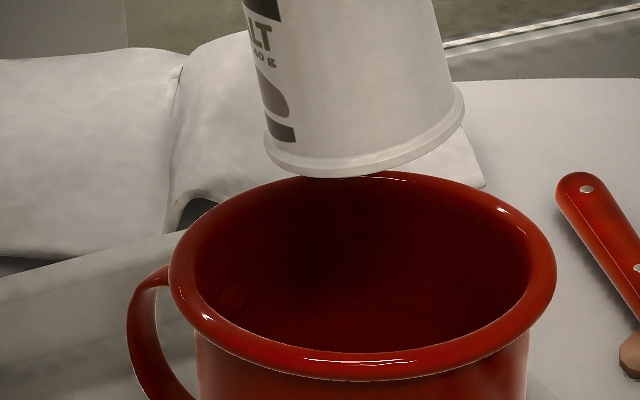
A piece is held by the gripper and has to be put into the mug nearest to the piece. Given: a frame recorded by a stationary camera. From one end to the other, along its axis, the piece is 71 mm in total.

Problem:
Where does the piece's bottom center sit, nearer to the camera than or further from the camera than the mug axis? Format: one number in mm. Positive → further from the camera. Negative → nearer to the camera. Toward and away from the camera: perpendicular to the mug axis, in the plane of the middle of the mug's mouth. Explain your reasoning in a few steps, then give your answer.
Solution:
Bottom at [364, 127], mug at [363, 257]
Gap along the axis ≈ 36.8 mm
Pushed straight in, it lands at [368, 268]
Its miss has a component of 11.5 px nearer to the camera
Scale that way ≈ 2.17 px/mm
Offset = 11.5 / 2.17 = 5.3 mm
Answer: -5.3

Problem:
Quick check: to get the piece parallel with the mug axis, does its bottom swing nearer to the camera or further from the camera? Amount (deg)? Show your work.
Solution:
If it were straight, the piece would be seen about 64° from end-on
It's seen about 64° from end-on
Its upper end leans 64 - 64 = 0°
Answer: 0 degrees
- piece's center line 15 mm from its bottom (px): [351, 68]
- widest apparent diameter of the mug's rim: 342 px
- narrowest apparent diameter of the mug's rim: 174 px
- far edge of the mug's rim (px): [361, 176]
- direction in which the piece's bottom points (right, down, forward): [0.21, 0.86, 0.47]
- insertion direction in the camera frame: [0.03, 0.88, 0.48]
